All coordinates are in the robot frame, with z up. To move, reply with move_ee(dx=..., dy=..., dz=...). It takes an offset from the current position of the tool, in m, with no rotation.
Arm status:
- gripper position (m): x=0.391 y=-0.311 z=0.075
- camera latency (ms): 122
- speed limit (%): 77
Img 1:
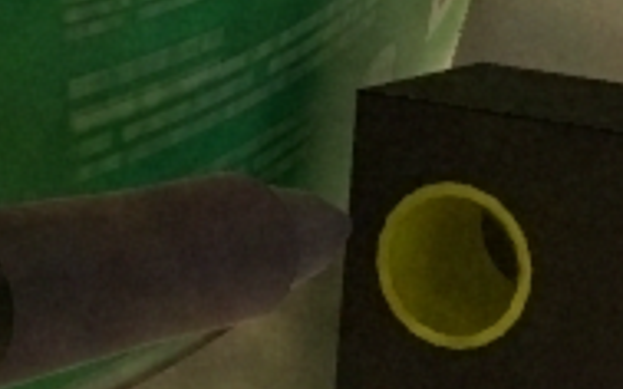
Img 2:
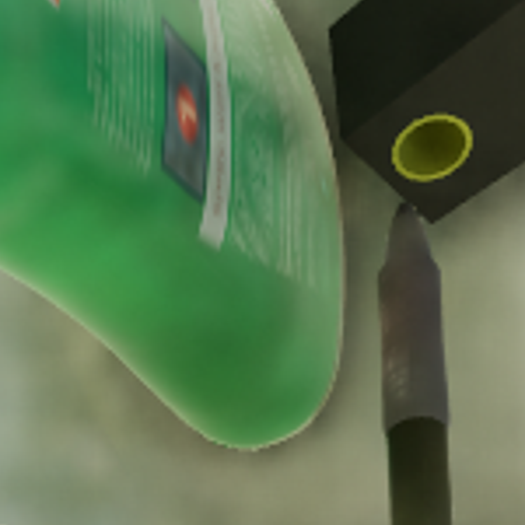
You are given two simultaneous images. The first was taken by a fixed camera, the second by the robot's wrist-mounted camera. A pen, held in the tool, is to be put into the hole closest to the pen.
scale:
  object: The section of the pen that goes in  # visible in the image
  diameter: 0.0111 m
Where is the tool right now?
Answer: x=0.391 y=-0.311 z=0.075
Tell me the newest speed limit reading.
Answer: 77%
